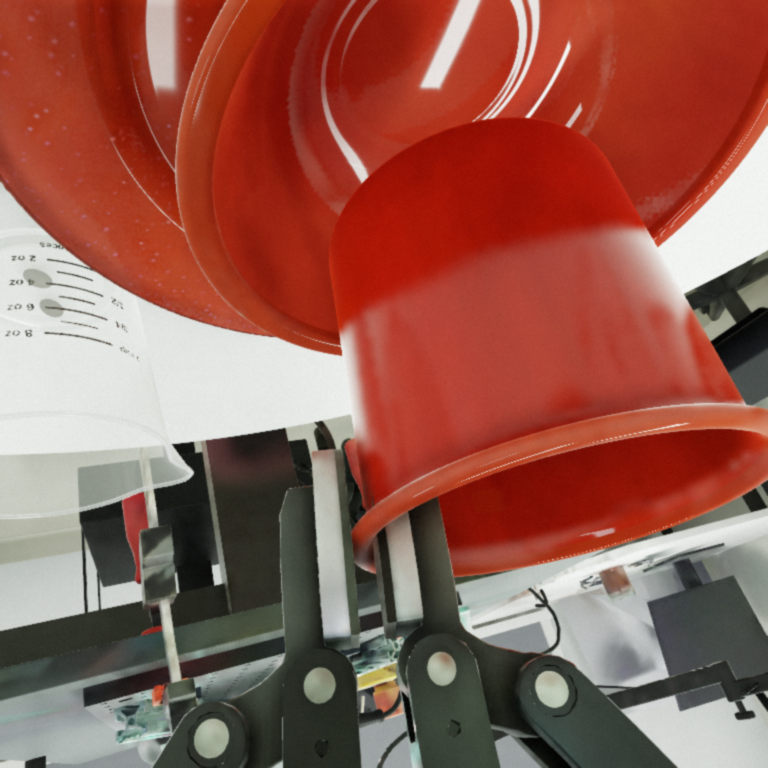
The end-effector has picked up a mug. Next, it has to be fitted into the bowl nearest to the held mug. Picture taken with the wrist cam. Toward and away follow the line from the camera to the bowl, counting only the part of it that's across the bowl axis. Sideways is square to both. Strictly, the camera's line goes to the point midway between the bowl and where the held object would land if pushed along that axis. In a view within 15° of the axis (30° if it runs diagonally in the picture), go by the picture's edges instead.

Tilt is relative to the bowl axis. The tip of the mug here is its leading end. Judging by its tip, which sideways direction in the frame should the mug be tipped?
Left

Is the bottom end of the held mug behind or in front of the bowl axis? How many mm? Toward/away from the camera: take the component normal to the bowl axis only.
5.3 mm behind

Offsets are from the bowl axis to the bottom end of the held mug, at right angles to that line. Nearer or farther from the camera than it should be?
farther

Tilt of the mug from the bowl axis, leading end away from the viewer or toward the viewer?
away

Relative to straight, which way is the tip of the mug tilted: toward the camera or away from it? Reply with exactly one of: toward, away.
away
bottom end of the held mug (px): (469,240)
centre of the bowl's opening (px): (493,189)
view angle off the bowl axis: 50 degrees
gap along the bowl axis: 7.1 mm
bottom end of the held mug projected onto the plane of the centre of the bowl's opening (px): (460,221)
